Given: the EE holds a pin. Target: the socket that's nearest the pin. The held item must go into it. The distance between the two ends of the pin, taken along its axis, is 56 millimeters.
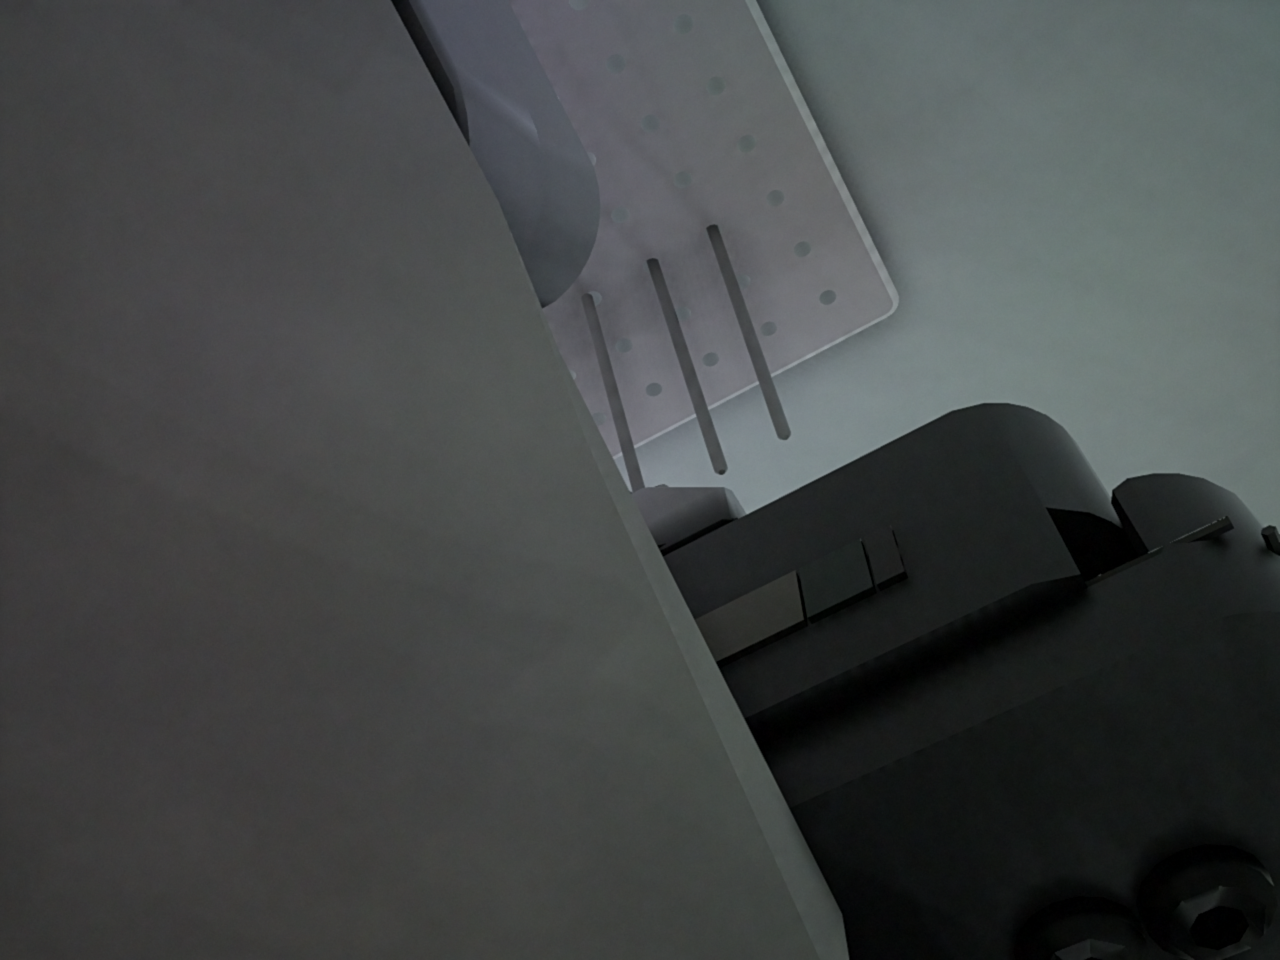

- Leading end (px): (586, 295)
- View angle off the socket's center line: 34°
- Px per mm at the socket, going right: 6.9
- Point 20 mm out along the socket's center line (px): (610, 380)
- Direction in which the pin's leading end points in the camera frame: [-0.20, -0.72, 0.67]
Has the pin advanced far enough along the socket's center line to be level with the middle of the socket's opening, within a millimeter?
Yes
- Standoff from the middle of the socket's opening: 0.6 mm
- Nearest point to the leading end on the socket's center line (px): (593, 301)
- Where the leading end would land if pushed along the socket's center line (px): (585, 293)
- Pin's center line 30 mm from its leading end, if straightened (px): (613, 423)
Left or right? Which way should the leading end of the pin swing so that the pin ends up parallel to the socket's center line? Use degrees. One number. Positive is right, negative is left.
2
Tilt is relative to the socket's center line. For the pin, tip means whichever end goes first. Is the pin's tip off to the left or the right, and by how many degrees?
The left, 2°
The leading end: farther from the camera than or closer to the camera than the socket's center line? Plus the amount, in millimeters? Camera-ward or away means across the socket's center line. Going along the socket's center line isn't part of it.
Closer, 1.2 mm
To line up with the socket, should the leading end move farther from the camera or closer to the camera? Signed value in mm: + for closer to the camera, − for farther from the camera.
-1.2
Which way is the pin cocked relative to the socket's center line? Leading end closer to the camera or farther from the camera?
Closer
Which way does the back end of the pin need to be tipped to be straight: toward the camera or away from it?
The back end needs to be tipped toward the camera.
